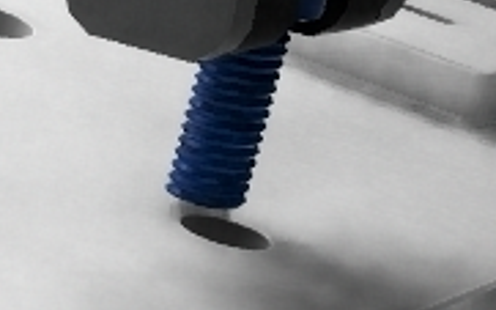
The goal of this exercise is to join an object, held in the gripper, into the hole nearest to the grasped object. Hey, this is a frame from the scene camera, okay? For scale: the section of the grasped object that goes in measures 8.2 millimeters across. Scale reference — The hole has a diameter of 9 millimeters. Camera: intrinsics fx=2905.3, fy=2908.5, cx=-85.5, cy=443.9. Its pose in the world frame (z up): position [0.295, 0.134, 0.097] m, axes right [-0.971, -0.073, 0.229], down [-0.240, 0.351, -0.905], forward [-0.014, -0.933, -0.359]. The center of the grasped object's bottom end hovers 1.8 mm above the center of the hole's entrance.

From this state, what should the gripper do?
Shift the object 3.0 mm right and 3.6 mm closer to the camera. Then guide it straight in.

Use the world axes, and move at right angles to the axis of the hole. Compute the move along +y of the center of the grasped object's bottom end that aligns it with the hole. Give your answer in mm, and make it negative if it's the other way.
3.9

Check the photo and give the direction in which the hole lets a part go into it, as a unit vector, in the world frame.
[0.00, 0.00, -1.00]

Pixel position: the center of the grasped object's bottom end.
[204, 197]

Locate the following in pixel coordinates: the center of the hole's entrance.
[225, 231]

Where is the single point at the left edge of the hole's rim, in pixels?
[181, 219]

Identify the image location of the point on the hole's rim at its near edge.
[222, 243]

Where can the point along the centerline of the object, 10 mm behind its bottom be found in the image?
[230, 102]

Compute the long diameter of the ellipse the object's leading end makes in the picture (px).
81 px

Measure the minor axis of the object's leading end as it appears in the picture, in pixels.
20 px

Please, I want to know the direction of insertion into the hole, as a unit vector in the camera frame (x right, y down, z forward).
[-0.23, 0.90, 0.36]

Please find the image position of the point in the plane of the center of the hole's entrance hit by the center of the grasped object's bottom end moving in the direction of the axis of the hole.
[199, 214]

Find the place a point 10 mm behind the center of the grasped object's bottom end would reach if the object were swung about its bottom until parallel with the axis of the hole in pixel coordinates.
[231, 102]
